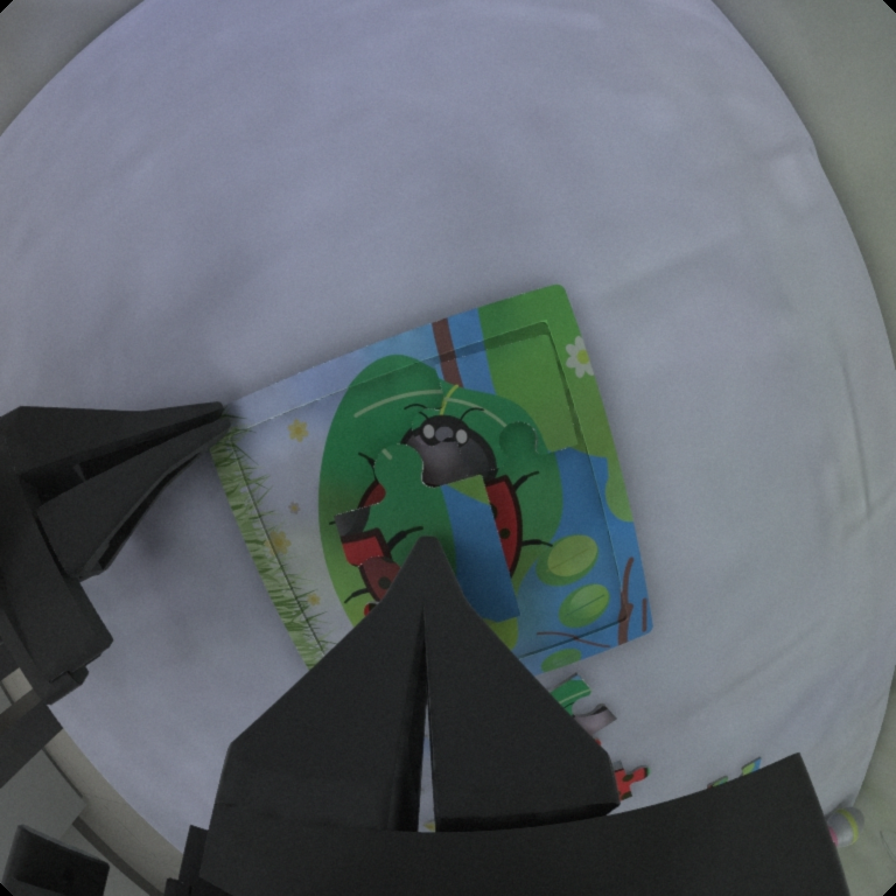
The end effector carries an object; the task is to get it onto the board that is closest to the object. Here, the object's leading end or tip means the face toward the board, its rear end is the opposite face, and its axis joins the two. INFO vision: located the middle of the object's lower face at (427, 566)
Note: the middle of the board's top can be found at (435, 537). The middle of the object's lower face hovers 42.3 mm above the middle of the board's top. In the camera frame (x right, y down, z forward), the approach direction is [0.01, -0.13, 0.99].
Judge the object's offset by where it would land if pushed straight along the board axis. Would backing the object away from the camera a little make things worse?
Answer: No
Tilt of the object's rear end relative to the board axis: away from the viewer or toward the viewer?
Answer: Toward
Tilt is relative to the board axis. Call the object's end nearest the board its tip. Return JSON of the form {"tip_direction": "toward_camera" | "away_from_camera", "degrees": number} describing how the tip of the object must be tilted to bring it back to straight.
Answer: {"tip_direction": "toward_camera", "degrees": 12}
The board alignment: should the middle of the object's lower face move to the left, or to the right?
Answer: Right
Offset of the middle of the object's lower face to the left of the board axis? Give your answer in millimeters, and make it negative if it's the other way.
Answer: 1.1
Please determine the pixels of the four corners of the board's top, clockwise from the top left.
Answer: (230, 435), (545, 320), (626, 617), (349, 697)
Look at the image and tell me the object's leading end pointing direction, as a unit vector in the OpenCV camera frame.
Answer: [-0.02, 0.07, 1.00]
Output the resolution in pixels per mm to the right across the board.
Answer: 2.7
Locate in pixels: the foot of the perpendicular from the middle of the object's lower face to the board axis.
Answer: (429, 586)
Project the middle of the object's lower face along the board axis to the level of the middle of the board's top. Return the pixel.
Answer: (434, 521)
